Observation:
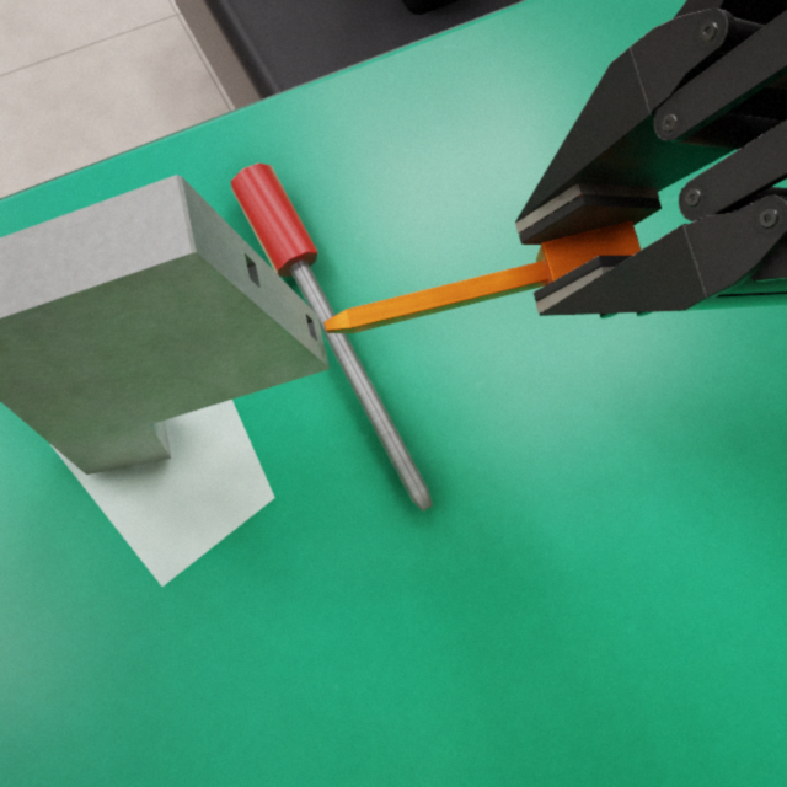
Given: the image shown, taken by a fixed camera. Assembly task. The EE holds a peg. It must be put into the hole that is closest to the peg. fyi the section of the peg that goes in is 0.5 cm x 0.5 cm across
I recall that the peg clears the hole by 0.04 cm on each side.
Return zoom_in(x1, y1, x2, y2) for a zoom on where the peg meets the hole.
zoom_in(270, 230, 430, 390)
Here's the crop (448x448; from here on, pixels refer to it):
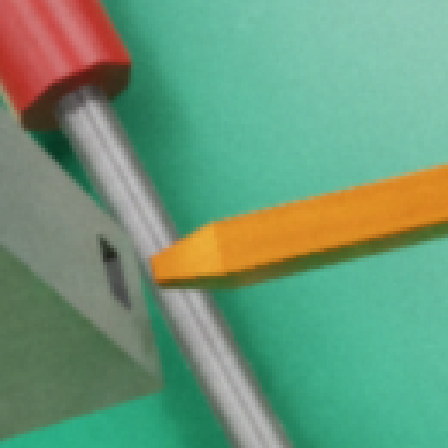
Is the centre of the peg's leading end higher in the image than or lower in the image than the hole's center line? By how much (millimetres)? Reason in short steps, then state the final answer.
Leading end at [153, 273], hole at [115, 273]
Gap along the axis ≈ 2.8 mm
Pushed straight in, it lands at [122, 283]
Its miss has a component of 11.6 px down in the image
Scale that way ≈ 11.79 px/mm
Offset = 11.6 / 11.79 = 1.0 mm
Answer: lower, 1.0 mm
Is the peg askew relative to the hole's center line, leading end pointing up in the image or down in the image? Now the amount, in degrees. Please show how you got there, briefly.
Leading end at [153, 273]
20 mm back along its center line: [380, 217]
If it were straight, that would be at [374, 202]
The difference has a component of 15.6 px down in the image
At about 11.84 px/mm, that's 15.6 / 11.84 = 1.3 mm
Its tail end leans asin(1.3 / 20) = 4° that way, so its leading end points up in the image
Answer: up, 4 degrees
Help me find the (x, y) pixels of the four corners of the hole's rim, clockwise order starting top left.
[97, 232], [118, 253], [132, 313], [111, 294]
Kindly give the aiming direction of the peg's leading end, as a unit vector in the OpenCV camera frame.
[-0.97, 0.24, 0.01]
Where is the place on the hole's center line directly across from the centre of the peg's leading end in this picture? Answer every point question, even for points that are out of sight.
[145, 263]
